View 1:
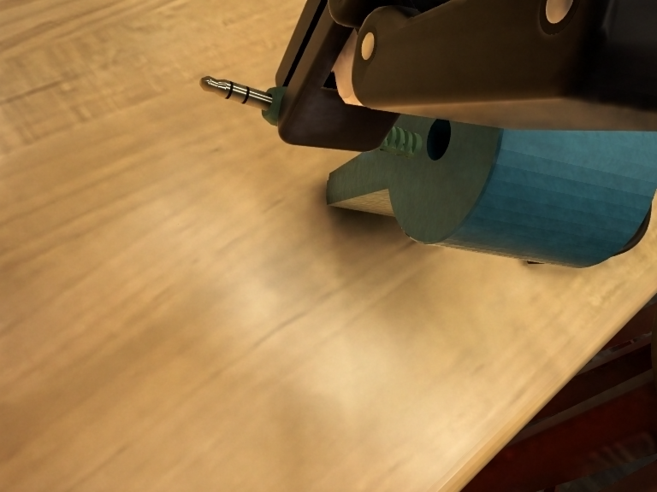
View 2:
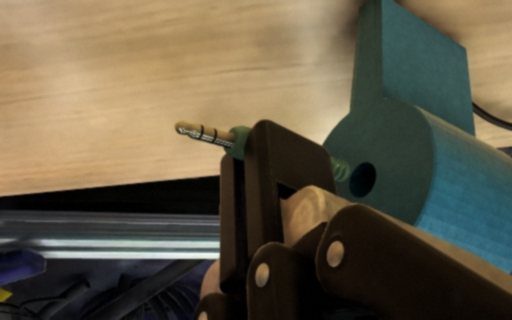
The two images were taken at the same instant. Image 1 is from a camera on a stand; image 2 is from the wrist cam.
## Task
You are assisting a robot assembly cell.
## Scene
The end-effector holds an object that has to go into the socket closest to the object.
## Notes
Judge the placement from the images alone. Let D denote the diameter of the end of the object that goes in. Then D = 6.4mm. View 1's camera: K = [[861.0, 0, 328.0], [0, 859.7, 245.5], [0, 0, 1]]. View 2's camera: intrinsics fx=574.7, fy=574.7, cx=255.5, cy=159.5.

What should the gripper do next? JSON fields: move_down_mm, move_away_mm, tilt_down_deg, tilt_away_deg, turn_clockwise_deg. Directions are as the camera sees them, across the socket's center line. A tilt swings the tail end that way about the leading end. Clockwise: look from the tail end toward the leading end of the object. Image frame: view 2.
{"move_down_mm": 0.1, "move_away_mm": -2.9, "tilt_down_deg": -5, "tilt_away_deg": 5, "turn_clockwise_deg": 0}
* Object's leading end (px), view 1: (414, 146)
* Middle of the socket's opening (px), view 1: (438, 138)
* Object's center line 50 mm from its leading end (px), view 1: (205, 83)
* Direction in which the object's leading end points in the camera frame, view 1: [0.85, 0.19, 0.50]
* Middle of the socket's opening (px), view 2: (362, 179)
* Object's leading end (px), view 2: (342, 171)
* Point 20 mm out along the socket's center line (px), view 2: (305, 157)
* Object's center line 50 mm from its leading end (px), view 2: (179, 127)
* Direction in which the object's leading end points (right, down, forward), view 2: [0.79, 0.20, 0.58]
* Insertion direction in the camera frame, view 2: [0.80, 0.30, 0.51]
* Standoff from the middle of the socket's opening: 5 mm
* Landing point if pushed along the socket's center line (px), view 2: (355, 176)
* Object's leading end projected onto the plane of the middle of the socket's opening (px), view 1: (434, 150)
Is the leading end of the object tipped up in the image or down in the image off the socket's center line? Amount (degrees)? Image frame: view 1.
Down, 4 degrees
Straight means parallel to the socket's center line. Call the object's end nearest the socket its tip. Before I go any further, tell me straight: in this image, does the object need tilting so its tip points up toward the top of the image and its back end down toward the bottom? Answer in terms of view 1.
Yes
